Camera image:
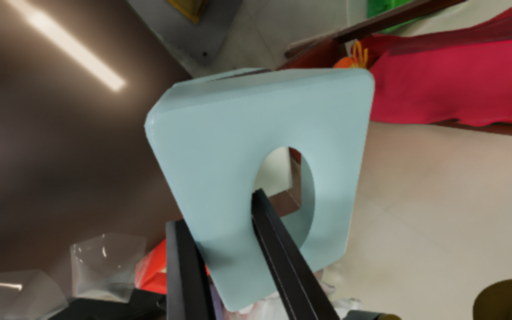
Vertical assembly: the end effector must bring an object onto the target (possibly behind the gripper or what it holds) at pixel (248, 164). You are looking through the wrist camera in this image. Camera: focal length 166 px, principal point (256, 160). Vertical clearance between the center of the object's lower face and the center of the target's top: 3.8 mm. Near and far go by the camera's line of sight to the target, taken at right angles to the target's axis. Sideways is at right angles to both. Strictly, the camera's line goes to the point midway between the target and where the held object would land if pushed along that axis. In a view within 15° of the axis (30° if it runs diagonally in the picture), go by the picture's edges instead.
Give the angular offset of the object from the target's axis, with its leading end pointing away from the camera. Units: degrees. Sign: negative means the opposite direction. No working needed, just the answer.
+1

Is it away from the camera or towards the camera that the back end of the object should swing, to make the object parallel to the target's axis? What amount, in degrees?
Away, 1 degree

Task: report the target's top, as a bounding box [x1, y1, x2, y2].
[177, 98, 293, 218]

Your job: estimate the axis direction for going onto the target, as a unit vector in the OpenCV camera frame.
[-0.34, -0.40, 0.85]

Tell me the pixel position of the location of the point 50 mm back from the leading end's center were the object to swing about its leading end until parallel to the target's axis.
(275, 199)

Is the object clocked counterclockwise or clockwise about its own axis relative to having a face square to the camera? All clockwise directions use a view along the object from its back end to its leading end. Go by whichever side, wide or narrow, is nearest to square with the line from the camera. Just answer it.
Clockwise

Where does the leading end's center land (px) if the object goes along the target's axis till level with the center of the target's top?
(251, 166)

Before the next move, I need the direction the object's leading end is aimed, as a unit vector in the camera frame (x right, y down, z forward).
[-0.34, -0.39, 0.86]

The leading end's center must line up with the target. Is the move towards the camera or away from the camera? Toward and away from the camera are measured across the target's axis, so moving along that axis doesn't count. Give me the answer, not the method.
Towards

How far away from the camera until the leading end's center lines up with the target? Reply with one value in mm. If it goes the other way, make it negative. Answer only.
-4.6

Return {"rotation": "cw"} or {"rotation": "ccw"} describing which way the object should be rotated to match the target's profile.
{"rotation": "ccw"}

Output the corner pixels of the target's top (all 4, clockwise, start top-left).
(177, 128), (284, 98), (293, 187), (217, 218)

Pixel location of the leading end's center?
(252, 168)
